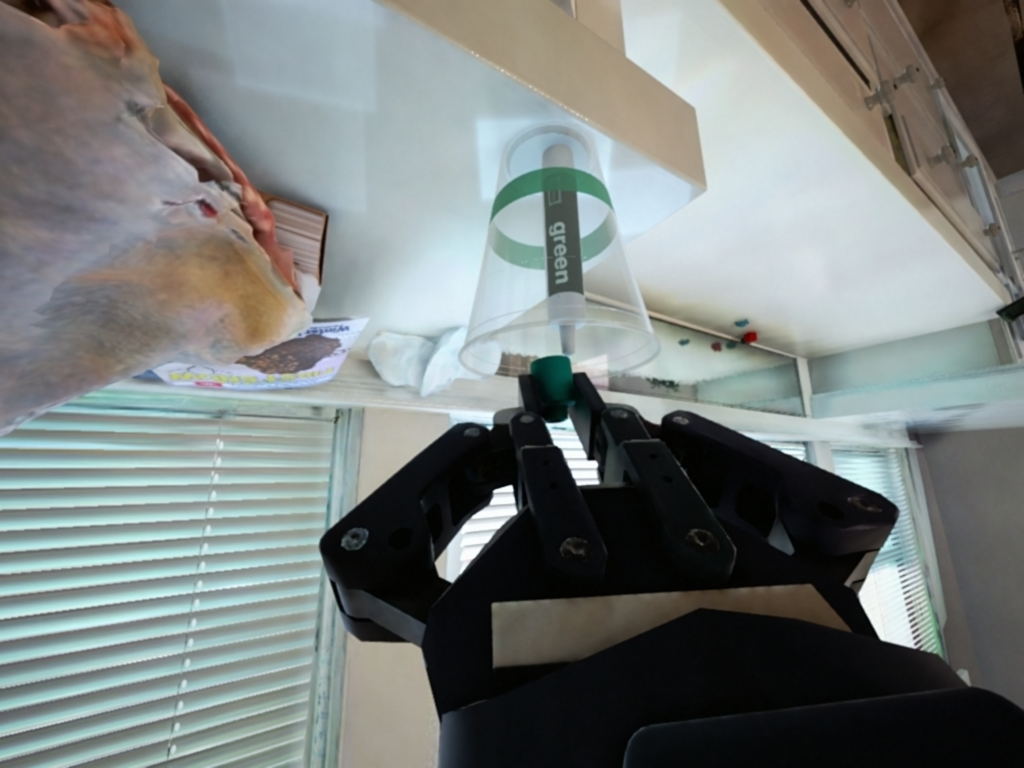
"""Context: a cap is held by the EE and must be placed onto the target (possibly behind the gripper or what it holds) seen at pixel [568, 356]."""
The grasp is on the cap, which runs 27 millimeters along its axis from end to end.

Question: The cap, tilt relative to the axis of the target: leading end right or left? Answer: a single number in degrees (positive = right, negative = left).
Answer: -3
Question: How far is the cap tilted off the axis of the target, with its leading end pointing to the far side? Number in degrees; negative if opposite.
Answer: 4
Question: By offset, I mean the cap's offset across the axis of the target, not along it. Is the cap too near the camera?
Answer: Yes
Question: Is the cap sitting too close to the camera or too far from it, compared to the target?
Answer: Too close
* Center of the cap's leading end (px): (549,361)
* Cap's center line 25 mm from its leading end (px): (555,416)
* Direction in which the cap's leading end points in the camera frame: [-0.07, -0.95, 0.30]
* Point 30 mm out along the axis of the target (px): (572,421)
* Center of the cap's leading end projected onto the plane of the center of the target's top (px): (549,355)
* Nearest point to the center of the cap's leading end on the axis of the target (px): (569,362)
